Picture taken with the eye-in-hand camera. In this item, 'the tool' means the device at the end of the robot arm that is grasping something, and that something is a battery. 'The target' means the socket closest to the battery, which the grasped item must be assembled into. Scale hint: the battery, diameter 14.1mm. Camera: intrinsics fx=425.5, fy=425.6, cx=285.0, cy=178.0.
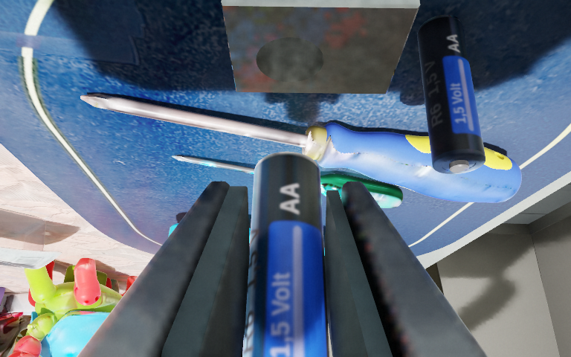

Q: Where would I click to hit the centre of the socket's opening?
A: (289, 61)

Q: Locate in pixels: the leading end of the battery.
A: (287, 170)

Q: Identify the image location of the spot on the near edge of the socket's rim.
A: (290, 37)

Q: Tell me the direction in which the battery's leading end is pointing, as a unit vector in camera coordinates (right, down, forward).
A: [0.01, -0.81, 0.59]

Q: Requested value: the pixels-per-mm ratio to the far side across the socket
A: 2.8

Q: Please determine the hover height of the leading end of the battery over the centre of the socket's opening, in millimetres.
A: 27.2 mm

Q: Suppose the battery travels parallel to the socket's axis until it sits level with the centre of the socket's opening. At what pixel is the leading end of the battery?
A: (288, 68)

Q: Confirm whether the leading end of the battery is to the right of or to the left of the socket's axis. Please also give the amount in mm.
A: Left, 0.4 mm

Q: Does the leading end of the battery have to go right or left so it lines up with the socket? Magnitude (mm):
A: Right, 0.4 mm

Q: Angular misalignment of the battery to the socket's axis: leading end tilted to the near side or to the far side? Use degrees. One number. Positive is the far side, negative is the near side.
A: 12

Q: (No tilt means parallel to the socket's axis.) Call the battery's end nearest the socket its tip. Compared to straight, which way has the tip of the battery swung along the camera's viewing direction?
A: Away from the camera

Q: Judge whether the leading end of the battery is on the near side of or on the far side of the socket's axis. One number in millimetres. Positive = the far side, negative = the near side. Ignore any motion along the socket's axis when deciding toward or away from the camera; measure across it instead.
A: 2.5

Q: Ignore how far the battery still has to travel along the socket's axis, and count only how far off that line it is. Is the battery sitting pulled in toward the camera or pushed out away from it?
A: Pushed out away from the camera, 2.5 mm.
